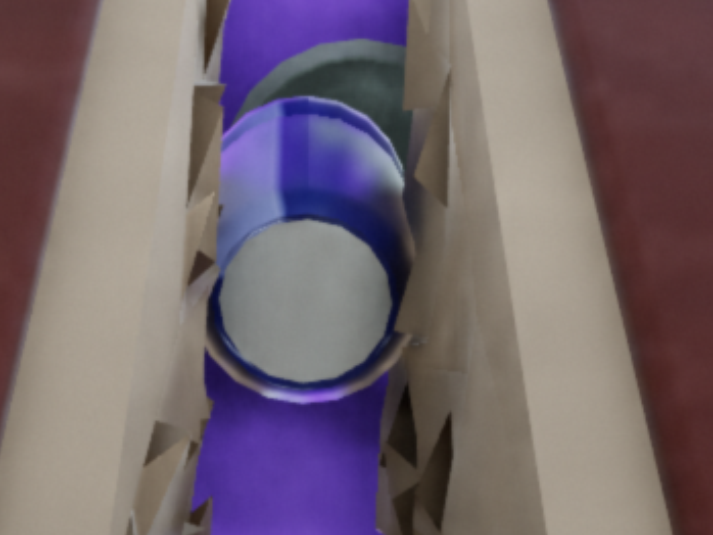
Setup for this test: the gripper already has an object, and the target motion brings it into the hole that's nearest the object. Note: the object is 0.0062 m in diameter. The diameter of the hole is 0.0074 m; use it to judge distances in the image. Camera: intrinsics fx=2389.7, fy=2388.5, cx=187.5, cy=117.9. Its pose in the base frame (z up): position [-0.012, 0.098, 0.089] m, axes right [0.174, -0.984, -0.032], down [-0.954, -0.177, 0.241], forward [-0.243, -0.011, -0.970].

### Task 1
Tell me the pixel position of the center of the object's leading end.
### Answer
[304, 188]
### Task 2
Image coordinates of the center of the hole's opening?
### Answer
[357, 170]
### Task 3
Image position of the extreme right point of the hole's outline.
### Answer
[475, 159]
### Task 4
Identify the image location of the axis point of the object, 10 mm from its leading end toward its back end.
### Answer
[305, 291]
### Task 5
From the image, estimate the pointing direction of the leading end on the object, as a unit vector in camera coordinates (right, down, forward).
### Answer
[0.05, -0.25, 0.97]
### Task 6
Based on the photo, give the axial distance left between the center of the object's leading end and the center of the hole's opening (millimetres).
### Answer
1 mm
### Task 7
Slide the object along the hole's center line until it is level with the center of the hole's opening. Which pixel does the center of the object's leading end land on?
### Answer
[303, 177]
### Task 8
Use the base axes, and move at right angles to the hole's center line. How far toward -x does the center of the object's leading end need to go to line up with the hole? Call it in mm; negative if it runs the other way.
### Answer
-1
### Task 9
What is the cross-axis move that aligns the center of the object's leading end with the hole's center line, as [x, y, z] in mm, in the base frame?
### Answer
[0.6, -1.6, 0.0]
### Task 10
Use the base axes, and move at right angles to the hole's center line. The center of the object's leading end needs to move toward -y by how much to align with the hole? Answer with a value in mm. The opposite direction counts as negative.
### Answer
2
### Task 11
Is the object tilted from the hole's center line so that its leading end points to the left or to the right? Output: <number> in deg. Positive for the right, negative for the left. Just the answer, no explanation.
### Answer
1
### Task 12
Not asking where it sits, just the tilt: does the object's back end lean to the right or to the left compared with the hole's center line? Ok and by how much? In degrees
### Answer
left, 1°
